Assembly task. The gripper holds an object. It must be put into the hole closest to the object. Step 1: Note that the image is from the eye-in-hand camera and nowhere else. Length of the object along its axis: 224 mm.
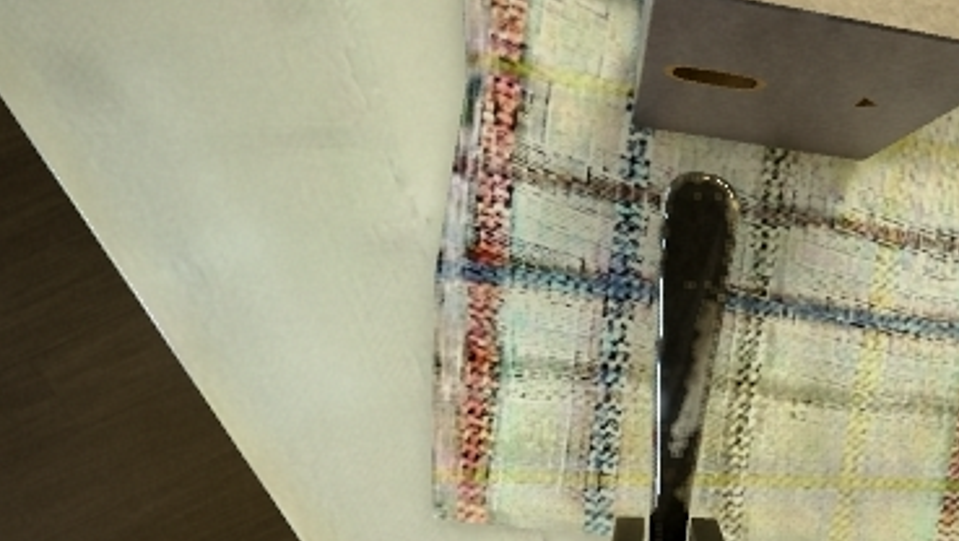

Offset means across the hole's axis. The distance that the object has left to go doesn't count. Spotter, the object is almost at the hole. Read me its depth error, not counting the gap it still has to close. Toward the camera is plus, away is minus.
+2.6 mm
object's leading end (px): (704, 173)
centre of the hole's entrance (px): (715, 78)
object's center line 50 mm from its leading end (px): (683, 380)
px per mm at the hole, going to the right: 4.2
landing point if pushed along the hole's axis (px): (714, 72)
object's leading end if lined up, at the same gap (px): (705, 176)
